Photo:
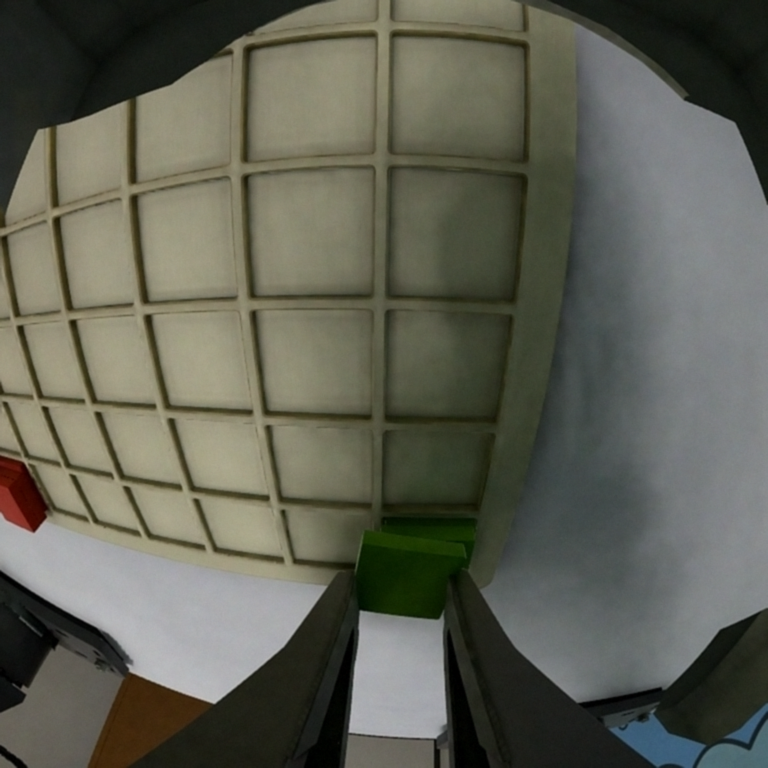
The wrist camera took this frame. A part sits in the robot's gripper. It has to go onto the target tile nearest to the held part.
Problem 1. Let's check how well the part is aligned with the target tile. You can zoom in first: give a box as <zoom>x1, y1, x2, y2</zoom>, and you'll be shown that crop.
<zoom>260, 430, 530, 700</zoom>
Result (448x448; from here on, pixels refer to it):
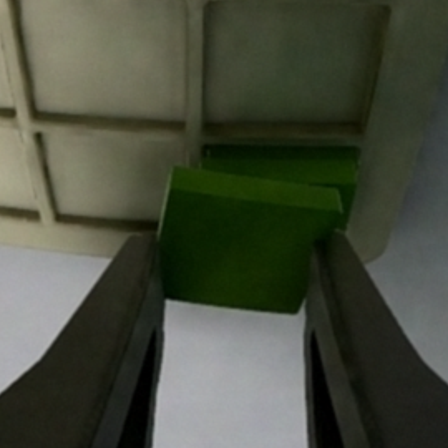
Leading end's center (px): [239, 235]
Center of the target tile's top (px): [273, 230]
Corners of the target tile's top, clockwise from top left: [197, 181], [359, 183], [337, 269], [198, 268]
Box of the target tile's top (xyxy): [197, 181, 359, 269]
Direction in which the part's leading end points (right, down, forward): [0.04, -0.30, 0.95]
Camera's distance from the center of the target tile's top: 11.3 cm
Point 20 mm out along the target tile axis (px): [275, 332]
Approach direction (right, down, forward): [0.05, -0.44, 0.89]
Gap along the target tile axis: 5 mm
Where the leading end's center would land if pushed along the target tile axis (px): [239, 209]
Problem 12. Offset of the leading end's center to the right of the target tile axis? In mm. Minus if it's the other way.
-6
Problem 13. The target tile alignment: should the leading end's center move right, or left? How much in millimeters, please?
Right, 6 mm
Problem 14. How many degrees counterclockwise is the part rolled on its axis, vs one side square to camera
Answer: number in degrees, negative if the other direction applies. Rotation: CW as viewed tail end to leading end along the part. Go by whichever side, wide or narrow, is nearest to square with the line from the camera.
-12
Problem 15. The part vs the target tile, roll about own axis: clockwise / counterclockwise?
Clockwise
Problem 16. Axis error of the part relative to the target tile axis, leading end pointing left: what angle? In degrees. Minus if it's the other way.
1
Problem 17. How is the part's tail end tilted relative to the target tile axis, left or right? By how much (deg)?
Right, 1°
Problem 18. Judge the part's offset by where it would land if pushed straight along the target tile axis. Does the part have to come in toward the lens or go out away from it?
out
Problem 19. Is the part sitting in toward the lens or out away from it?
in
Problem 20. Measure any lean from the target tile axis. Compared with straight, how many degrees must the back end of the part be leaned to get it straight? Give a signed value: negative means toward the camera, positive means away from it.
+9°
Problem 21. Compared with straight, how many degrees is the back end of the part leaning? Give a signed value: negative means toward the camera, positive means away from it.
-9°
